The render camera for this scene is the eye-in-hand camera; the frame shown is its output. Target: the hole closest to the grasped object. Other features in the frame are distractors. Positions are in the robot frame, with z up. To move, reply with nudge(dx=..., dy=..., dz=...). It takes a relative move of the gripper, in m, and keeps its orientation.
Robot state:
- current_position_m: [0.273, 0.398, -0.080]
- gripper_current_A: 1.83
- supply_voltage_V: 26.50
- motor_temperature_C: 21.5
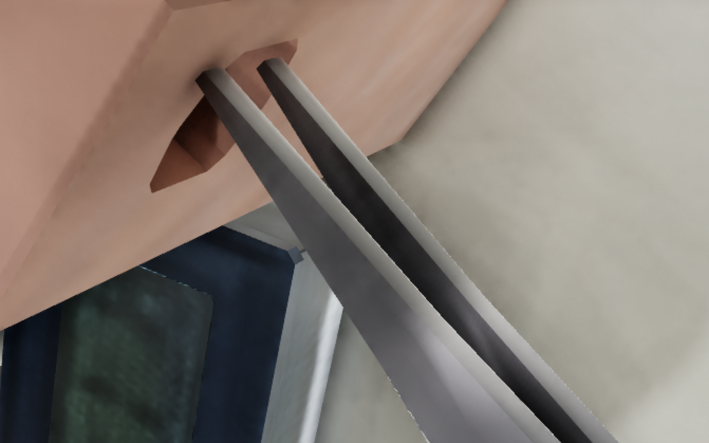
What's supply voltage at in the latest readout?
26.50 V
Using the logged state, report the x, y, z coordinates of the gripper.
[0.273, 0.398, -0.080]
